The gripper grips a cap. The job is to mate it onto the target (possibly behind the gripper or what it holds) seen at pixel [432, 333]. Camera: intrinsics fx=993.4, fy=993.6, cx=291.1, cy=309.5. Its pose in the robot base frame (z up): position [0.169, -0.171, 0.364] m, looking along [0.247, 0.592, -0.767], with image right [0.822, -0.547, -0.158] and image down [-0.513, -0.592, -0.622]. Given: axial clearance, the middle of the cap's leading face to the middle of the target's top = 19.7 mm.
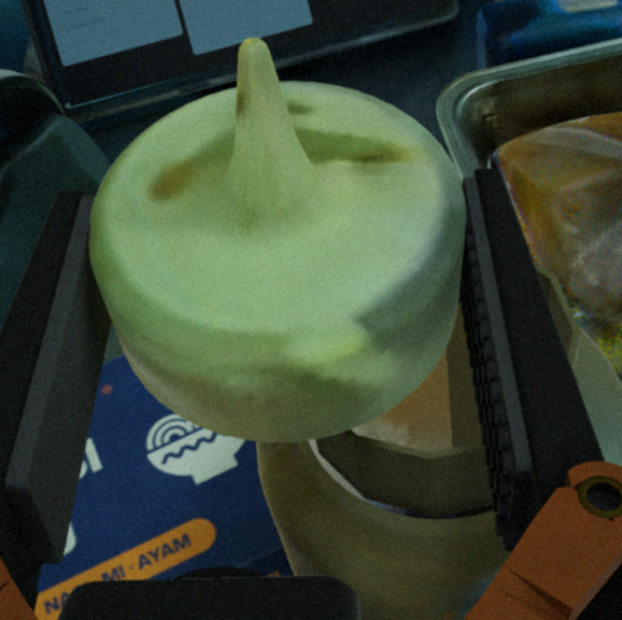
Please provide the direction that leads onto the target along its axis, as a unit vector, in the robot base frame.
[0.00, 0.00, -1.00]

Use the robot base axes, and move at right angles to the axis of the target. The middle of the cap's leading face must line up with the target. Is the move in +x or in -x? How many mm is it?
+x, 23.7 mm

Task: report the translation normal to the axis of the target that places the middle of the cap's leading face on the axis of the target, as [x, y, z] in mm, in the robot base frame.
[23.7, -12.8, 0.0]

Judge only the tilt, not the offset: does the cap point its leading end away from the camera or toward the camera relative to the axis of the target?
Away

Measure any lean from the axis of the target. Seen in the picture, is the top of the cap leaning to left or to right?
right

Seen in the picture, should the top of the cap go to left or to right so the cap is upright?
left

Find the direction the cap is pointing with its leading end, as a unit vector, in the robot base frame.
[-0.04, 0.08, -1.00]

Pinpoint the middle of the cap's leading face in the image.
(286, 295)

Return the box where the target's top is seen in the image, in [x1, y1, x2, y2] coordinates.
[291, 229, 579, 458]

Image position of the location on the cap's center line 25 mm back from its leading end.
(274, 206)

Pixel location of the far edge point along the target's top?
(409, 231)

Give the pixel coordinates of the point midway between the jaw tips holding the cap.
(281, 203)

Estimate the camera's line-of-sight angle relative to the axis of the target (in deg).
37°

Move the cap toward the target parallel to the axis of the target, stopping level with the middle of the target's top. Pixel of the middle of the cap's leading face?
(301, 355)
